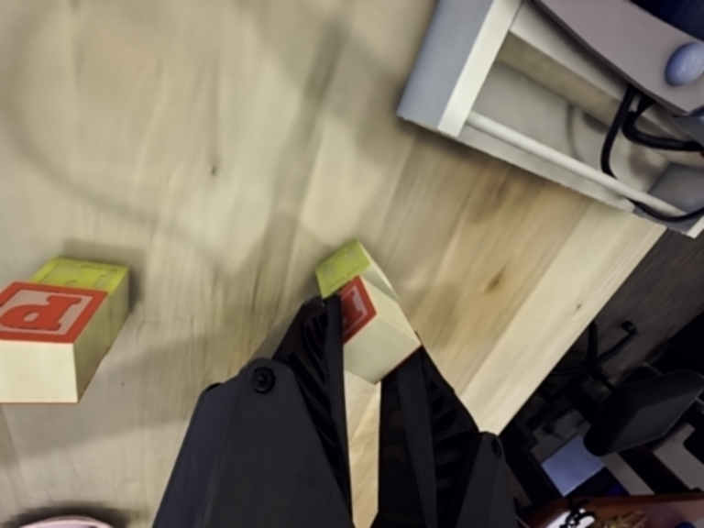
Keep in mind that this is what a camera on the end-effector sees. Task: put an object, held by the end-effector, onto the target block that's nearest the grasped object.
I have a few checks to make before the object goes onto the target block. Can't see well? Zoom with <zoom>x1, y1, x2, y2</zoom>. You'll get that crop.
<zoom>250, 200, 440, 390</zoom>
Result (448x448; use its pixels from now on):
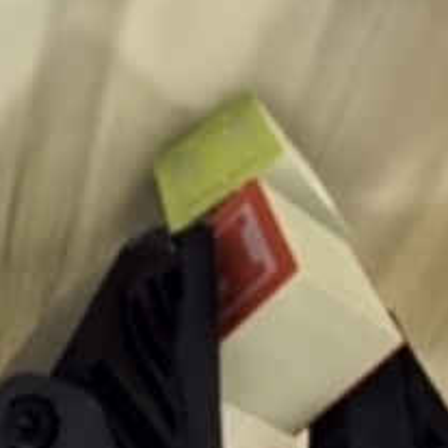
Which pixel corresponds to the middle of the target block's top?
(266, 235)
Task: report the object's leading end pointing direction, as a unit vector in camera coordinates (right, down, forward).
[-0.22, -0.49, 0.84]
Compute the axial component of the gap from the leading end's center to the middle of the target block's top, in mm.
6.0
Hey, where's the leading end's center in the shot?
(256, 259)
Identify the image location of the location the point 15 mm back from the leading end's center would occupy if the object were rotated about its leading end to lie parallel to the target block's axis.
(276, 308)
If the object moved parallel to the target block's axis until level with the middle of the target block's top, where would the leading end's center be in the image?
(249, 241)
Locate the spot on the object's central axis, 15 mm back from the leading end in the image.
(275, 307)
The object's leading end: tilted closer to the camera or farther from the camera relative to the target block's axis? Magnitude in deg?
1° farther
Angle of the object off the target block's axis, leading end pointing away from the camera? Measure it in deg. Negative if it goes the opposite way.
1
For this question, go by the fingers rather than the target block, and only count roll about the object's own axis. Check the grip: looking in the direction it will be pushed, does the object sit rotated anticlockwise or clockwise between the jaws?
It sits rotated clockwise between the jaws.
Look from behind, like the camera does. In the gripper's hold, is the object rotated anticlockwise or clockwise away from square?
It's rotated clockwise by 8 degrees.
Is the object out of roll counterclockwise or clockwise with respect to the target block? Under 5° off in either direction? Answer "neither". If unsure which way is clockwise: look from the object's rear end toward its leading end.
Counterclockwise
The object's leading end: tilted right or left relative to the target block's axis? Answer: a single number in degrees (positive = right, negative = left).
1
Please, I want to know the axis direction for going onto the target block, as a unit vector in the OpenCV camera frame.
[-0.24, -0.51, 0.83]
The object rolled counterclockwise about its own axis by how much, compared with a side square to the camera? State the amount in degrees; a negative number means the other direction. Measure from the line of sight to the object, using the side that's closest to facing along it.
28
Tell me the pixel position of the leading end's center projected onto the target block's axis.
(274, 253)
